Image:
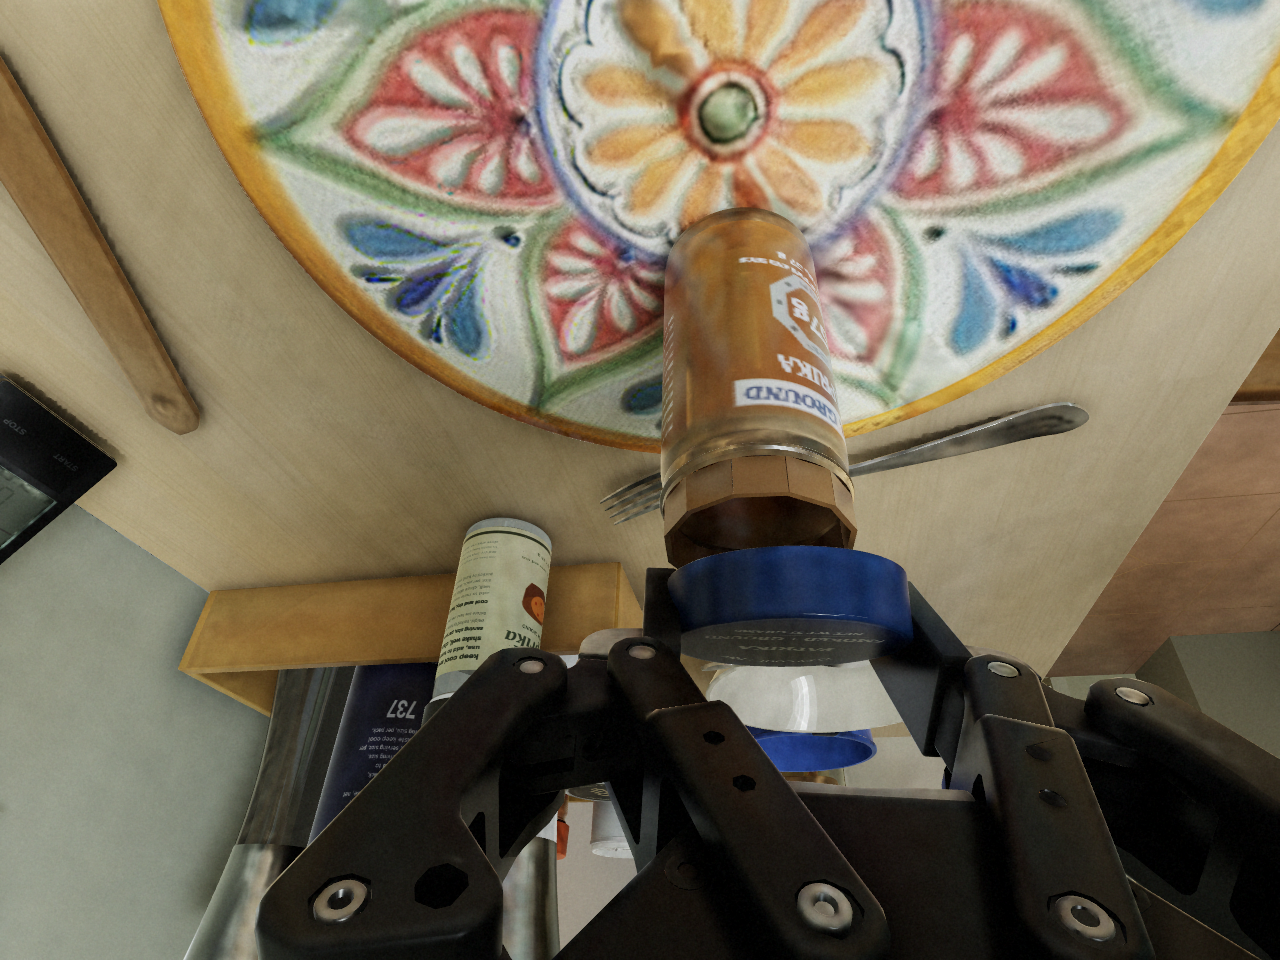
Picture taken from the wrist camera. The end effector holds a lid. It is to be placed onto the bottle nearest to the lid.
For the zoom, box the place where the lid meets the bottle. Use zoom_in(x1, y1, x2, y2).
zoom_in(570, 390, 950, 770)
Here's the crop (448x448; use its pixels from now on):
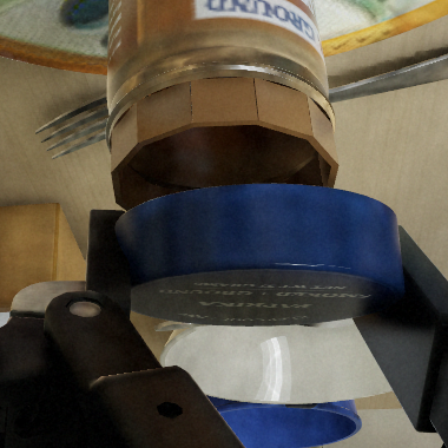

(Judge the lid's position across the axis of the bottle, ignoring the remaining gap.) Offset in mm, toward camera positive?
3.8 mm

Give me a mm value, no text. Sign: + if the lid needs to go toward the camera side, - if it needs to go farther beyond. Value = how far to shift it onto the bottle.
-3.8

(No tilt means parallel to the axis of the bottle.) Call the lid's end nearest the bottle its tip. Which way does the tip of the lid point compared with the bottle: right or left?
Right

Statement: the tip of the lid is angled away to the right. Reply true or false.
true

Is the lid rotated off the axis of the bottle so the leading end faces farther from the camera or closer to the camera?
closer

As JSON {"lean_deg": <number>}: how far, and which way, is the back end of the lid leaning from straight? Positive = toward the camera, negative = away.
{"lean_deg": -10.9}
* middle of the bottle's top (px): [222, 186]
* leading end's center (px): [251, 228]
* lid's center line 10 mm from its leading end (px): [255, 282]
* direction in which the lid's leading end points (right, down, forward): [0.03, -0.91, 0.42]
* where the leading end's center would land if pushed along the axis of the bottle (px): [246, 174]
